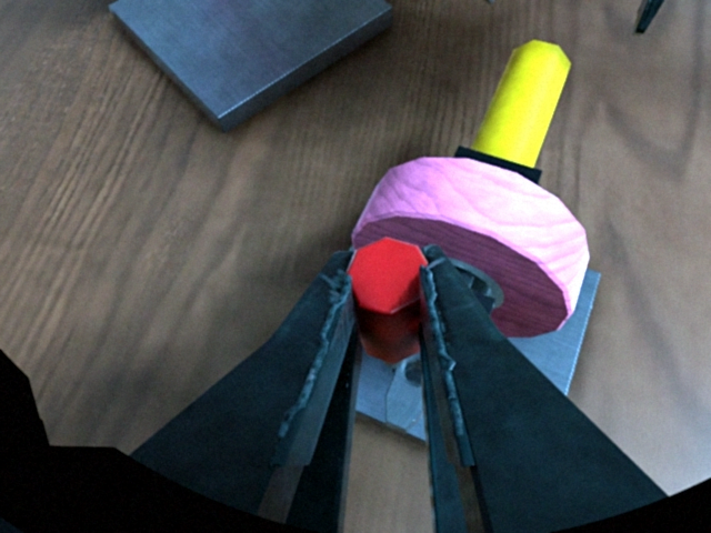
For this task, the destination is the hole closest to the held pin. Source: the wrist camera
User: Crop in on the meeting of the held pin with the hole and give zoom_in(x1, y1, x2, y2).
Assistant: zoom_in(340, 290, 460, 410)
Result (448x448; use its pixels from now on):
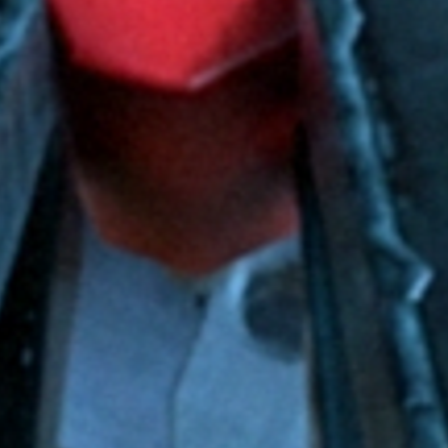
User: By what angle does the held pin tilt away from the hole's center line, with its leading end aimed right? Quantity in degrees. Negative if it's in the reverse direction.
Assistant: 1
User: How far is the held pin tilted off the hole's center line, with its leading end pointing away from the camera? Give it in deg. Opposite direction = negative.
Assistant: 0
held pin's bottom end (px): [202, 278]
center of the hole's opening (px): [286, 301]
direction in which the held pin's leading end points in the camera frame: [0.08, 0.45, 0.89]
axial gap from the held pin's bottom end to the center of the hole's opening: 0.006 m
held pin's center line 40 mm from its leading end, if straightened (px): [203, 69]
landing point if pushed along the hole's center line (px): [202, 303]
